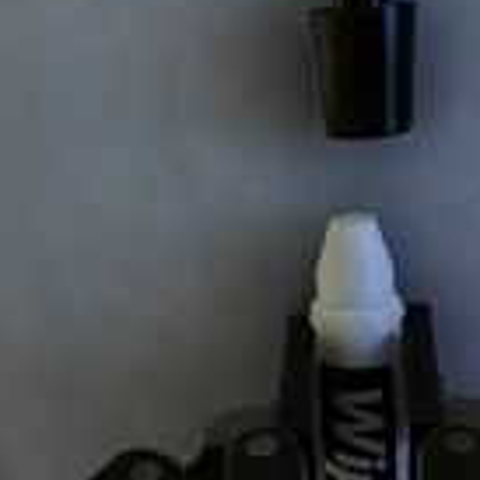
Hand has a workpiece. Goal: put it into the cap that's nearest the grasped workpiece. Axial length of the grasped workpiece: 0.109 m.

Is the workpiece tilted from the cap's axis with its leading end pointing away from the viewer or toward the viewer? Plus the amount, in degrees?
1° away
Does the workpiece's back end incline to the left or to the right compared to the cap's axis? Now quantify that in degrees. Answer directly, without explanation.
0°
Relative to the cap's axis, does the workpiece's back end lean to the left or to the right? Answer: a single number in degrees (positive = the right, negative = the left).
0
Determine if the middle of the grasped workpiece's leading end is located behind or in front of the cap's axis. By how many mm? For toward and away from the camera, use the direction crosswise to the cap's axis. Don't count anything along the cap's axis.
Hard to tell from this view: probably between 14.0 mm in front and 3.0 mm behind. A closer look or another angle would help.
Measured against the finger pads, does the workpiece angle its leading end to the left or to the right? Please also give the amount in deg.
0°
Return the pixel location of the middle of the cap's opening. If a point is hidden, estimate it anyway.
(368, 132)
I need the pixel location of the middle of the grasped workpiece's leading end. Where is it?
(351, 218)
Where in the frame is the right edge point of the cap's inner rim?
(408, 128)
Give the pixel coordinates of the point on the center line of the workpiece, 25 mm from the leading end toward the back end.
(358, 343)
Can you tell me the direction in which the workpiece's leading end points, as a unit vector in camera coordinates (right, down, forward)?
[-0.09, -0.95, -0.29]
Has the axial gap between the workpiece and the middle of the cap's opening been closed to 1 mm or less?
no
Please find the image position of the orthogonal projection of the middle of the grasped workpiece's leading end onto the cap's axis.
(372, 214)
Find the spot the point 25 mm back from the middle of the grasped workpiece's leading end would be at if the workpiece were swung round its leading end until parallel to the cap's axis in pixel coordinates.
(359, 342)
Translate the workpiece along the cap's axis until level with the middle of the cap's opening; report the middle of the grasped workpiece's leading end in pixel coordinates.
(347, 135)
